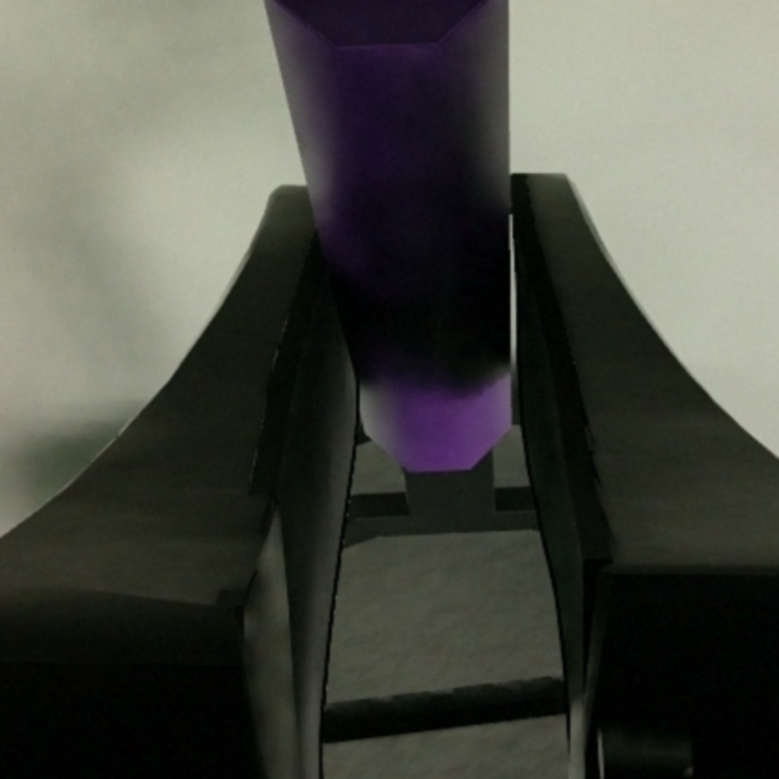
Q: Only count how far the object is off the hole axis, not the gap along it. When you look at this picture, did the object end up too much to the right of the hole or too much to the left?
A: left
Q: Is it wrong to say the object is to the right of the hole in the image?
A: Yes
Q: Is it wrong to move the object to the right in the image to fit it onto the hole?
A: No
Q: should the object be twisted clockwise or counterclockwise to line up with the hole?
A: counterclockwise
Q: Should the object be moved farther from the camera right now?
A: No
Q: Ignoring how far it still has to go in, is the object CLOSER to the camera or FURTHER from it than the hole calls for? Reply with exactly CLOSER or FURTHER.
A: FURTHER
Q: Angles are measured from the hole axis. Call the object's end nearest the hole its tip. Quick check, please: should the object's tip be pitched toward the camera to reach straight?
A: Yes
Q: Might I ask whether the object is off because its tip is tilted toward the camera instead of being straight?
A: No
